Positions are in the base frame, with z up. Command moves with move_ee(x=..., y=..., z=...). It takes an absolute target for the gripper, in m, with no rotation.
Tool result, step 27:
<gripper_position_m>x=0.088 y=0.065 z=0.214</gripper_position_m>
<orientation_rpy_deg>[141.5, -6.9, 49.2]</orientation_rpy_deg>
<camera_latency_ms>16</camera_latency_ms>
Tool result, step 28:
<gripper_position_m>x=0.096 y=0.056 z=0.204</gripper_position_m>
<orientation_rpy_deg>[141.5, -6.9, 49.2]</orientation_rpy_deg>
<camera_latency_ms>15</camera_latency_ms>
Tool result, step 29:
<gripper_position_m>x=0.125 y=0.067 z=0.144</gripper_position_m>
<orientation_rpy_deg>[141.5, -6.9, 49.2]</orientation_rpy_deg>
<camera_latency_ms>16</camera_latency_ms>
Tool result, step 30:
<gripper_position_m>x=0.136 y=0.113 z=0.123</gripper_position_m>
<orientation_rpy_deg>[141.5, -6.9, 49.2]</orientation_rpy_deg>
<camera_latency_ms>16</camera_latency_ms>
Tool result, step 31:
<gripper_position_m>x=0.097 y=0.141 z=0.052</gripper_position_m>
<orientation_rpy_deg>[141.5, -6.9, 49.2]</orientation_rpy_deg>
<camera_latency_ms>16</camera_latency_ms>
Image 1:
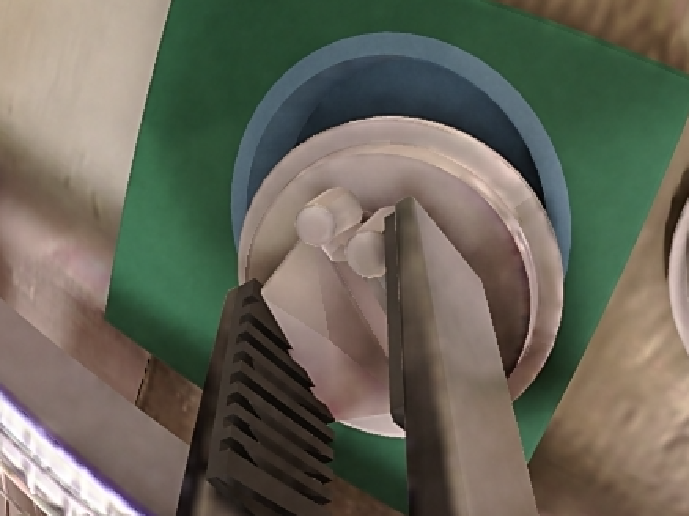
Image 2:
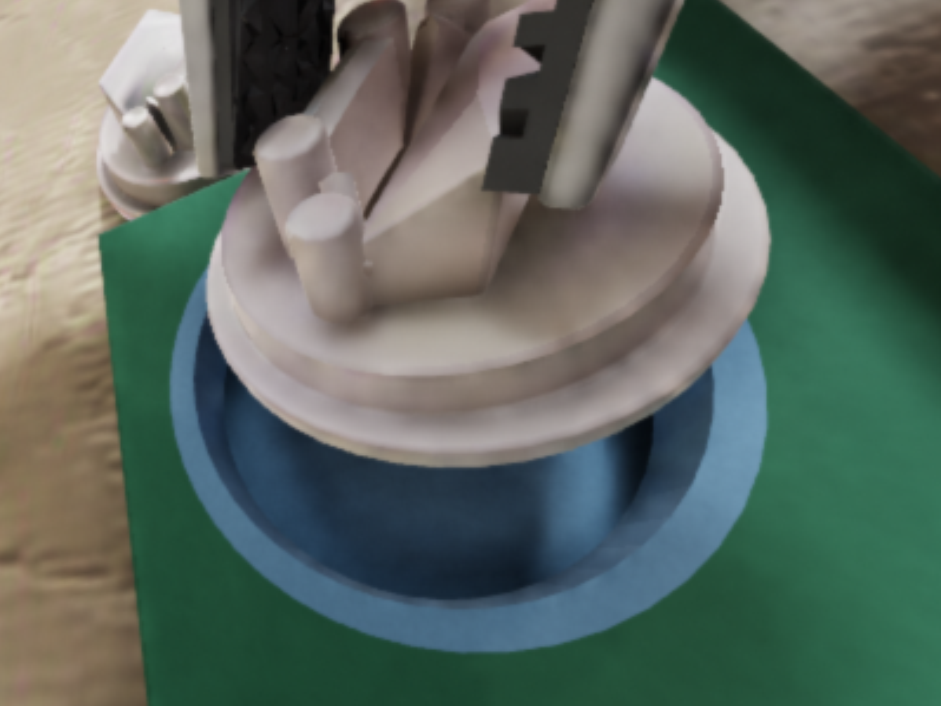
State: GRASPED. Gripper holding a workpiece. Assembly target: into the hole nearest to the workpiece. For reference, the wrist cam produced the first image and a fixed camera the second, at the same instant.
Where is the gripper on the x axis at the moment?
0.097 m

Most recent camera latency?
16 ms

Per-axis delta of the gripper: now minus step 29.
x=-0.028 y=0.074 z=-0.092
